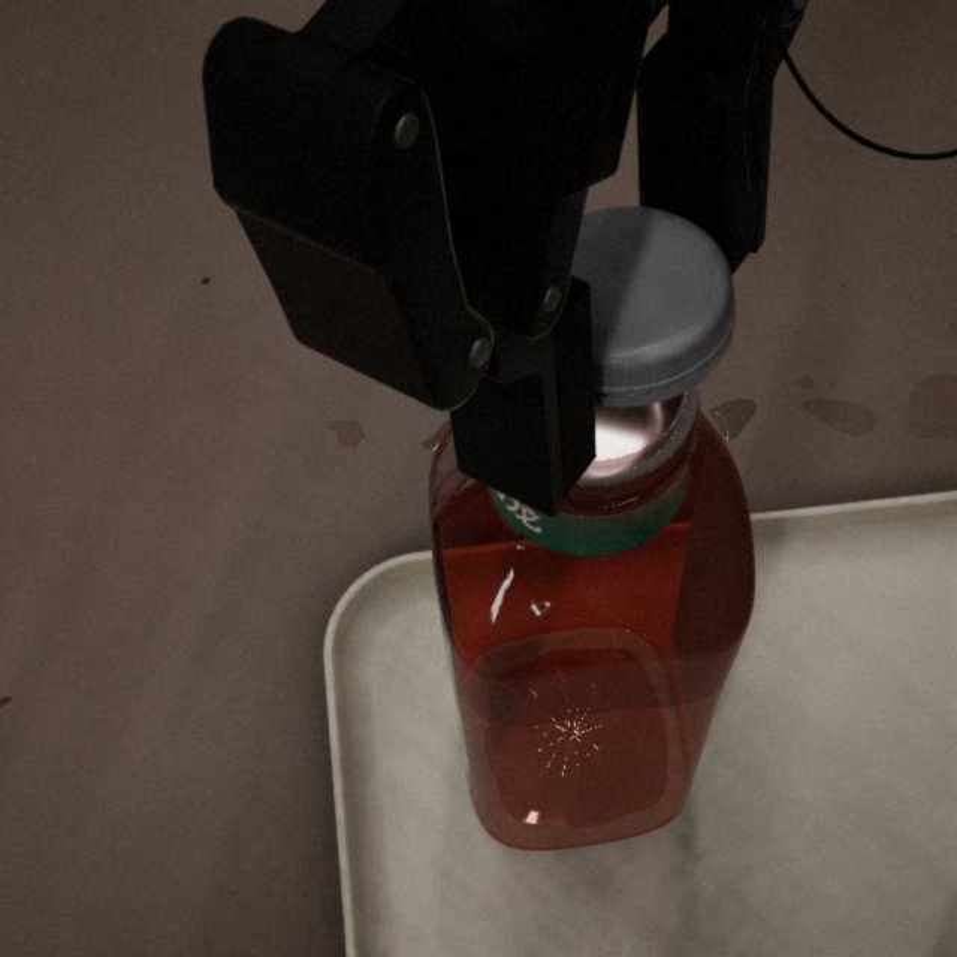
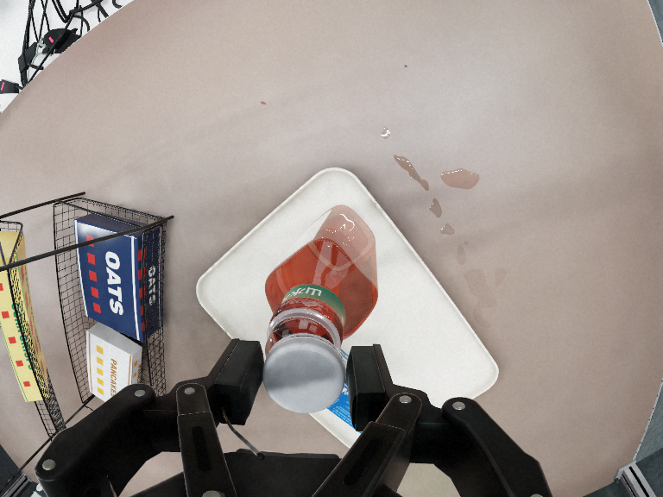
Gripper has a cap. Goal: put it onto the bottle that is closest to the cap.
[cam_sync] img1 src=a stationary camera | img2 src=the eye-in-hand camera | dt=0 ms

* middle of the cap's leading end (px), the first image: (624, 322)
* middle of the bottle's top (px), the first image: (594, 350)
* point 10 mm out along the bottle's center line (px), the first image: (595, 322)
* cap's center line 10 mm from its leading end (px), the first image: (622, 285)
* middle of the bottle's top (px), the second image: (298, 356)
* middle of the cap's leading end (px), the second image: (304, 370)
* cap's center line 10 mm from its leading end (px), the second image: (303, 379)
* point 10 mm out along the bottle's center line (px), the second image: (294, 367)
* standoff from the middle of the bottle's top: 7 mm
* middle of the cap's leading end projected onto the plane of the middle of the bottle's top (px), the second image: (307, 362)
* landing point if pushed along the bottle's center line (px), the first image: (623, 341)

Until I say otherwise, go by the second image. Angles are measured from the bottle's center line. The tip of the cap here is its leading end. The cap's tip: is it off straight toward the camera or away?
Away, by 11°.

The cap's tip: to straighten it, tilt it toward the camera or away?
Toward, by 11°.

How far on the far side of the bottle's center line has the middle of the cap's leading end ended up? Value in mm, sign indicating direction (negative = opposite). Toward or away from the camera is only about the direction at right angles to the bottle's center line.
+2

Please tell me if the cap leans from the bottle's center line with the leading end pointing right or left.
left

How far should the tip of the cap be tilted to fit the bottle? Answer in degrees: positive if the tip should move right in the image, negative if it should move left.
+3°

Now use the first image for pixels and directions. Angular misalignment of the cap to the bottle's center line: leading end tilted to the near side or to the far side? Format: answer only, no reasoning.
near side

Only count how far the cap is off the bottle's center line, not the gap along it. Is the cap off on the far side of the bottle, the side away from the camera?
Yes

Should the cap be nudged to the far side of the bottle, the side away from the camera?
No
